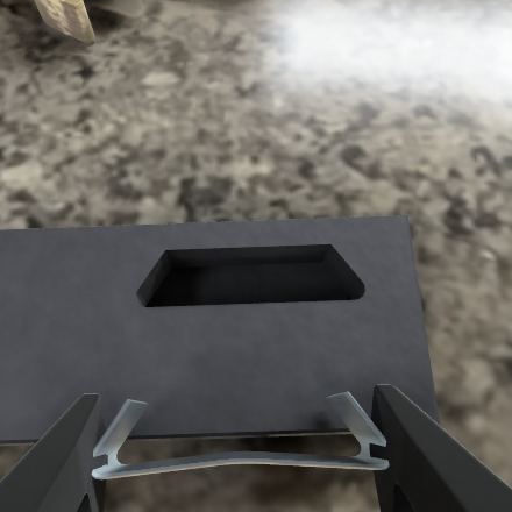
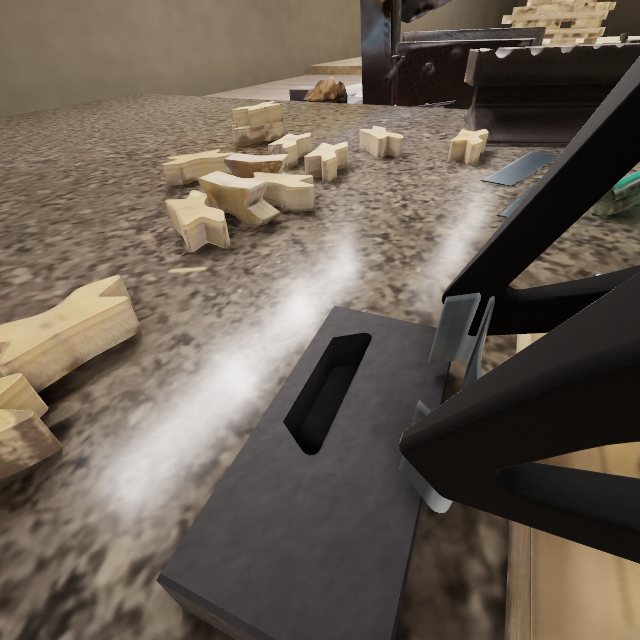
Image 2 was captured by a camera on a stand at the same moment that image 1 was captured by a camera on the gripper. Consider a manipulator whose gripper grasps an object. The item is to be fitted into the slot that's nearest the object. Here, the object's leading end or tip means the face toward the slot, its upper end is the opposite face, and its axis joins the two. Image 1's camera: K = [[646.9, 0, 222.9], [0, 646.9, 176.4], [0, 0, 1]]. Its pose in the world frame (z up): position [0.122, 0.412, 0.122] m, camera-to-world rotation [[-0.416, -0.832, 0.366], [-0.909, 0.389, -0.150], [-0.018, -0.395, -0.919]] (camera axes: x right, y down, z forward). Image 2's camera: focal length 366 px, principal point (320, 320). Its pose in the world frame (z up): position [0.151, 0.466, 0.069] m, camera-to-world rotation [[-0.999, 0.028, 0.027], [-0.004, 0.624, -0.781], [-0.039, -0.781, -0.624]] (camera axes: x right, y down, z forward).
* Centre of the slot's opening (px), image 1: (249, 274)
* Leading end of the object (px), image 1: (238, 431)
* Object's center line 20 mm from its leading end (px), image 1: (239, 433)
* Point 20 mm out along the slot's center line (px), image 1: (251, 246)
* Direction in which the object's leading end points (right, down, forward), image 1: [0.01, 0.35, 0.94]
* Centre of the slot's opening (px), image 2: (329, 380)
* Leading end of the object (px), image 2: (437, 416)
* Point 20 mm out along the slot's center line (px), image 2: (328, 326)
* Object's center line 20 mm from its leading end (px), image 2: (457, 360)
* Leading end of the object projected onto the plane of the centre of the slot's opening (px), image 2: (436, 423)
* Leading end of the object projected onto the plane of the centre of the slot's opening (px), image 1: (238, 431)
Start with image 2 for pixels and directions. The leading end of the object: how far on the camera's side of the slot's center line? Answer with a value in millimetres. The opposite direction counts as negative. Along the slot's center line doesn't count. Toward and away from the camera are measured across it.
9.6
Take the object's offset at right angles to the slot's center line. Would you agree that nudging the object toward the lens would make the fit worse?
Yes
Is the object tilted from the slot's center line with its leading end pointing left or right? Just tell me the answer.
Left
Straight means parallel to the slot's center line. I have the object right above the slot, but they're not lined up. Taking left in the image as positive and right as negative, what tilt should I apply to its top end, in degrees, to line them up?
3°
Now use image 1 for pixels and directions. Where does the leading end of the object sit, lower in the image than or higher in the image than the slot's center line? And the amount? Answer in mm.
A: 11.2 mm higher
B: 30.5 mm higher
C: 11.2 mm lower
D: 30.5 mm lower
D
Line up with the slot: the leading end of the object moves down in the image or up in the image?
Up
